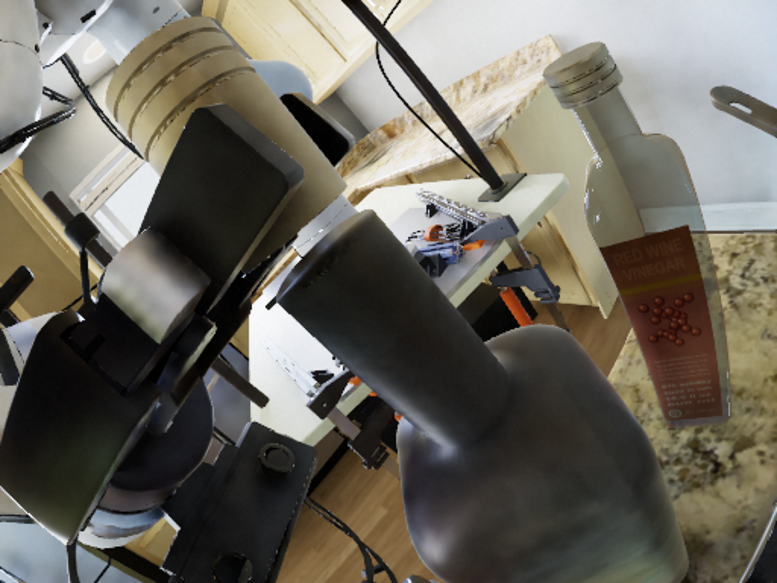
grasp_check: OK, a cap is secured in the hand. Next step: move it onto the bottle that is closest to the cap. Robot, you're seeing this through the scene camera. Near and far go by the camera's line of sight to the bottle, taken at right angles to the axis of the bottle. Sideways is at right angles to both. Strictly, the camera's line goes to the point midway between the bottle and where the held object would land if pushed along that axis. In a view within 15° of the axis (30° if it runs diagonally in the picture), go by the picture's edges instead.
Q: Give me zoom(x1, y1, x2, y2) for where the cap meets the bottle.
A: zoom(50, 40, 450, 440)
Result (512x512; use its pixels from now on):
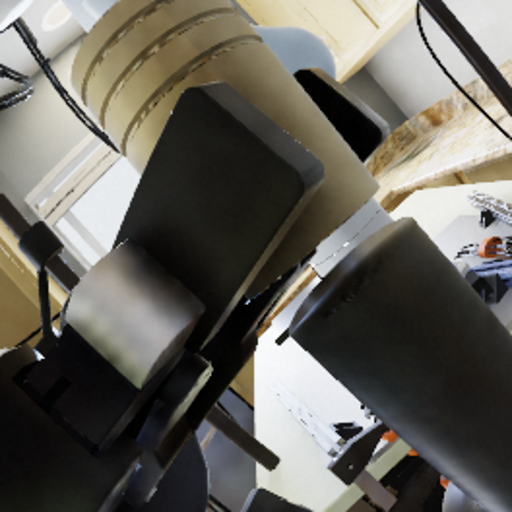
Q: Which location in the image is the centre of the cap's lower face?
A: (314, 242)
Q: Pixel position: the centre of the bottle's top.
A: (348, 274)
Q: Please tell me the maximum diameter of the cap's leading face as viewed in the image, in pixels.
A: 174
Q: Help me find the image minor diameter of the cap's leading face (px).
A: 9
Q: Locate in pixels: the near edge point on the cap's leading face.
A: (317, 246)
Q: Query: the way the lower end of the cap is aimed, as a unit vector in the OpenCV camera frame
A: [0.61, 0.73, 0.31]
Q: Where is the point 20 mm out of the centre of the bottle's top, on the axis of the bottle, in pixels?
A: (267, 187)
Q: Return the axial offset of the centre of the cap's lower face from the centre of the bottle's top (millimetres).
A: 7.5
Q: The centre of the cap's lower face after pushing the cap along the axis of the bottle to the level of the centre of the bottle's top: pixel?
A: (343, 273)
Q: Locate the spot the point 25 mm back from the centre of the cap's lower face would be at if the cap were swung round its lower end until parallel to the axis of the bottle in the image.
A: (216, 137)
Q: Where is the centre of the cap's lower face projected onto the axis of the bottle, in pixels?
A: (318, 242)
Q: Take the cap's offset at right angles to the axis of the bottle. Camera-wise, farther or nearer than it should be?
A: Farther
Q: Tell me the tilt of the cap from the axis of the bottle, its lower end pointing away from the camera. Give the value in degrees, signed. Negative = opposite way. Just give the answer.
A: -4
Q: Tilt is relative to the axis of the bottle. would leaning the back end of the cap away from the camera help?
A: no
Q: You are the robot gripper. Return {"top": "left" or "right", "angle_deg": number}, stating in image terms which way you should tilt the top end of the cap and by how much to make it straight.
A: {"top": "left", "angle_deg": 3}
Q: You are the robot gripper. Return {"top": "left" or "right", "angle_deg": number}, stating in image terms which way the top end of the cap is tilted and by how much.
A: {"top": "right", "angle_deg": 3}
